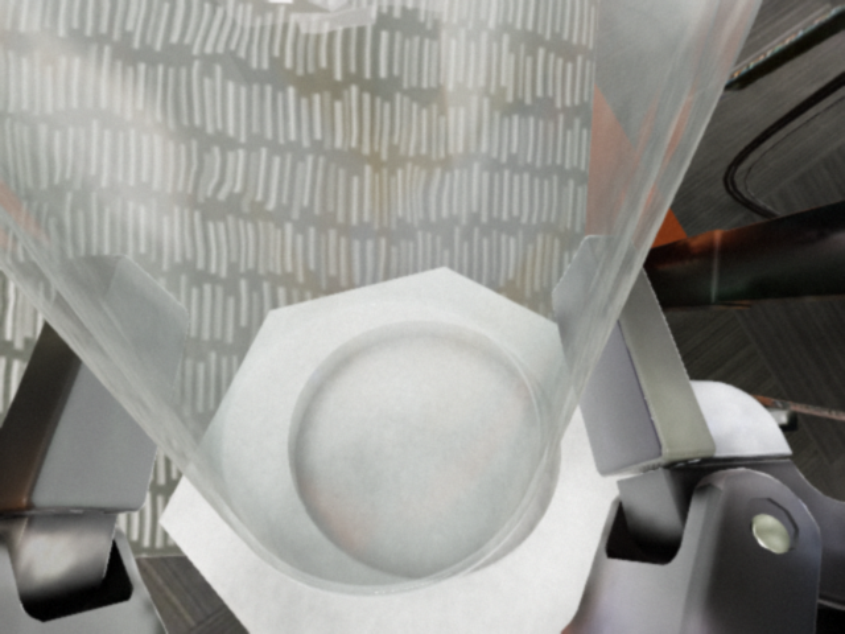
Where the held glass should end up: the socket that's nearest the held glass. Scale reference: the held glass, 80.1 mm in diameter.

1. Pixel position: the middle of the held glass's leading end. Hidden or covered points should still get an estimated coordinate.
(385, 409)

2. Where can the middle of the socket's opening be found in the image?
(425, 420)

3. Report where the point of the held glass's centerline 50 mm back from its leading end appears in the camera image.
(367, 245)

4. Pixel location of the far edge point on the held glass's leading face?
(394, 303)

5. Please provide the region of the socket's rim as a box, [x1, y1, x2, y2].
[288, 321, 560, 578]

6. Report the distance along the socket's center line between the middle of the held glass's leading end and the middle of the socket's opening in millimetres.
22.8 mm

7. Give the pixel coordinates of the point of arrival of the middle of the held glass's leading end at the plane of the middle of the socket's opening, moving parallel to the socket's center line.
(387, 446)

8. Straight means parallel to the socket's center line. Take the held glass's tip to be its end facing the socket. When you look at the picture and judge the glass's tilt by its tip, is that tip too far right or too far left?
The tip is too far right.

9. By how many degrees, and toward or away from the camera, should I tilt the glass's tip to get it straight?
3 degrees, away from the camera.

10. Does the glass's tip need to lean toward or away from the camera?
It needs to lean away from the camera.

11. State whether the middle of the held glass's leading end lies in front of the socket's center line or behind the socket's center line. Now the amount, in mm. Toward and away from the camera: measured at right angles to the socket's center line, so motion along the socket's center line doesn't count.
In front, 9.0 mm

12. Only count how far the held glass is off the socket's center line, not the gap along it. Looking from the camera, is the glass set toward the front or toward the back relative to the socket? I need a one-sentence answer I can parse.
It is set toward the front.
